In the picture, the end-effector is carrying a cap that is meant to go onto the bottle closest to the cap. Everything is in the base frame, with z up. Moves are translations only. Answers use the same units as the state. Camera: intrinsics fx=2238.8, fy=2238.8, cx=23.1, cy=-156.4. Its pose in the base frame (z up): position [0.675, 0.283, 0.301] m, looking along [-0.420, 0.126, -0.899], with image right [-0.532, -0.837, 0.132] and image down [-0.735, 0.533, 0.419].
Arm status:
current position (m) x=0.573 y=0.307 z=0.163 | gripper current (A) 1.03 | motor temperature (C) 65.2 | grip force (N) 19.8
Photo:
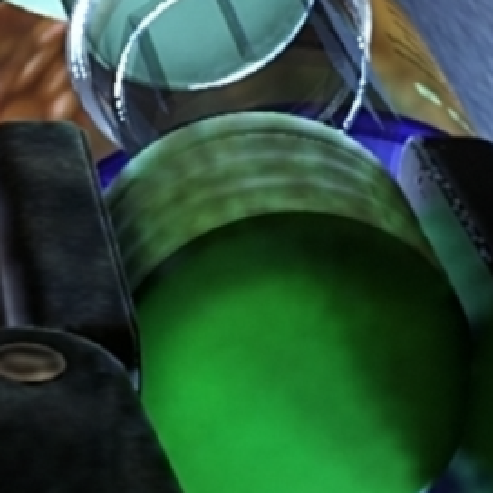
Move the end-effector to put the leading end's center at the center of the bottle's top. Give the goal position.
x=0.575 y=0.302 z=0.155
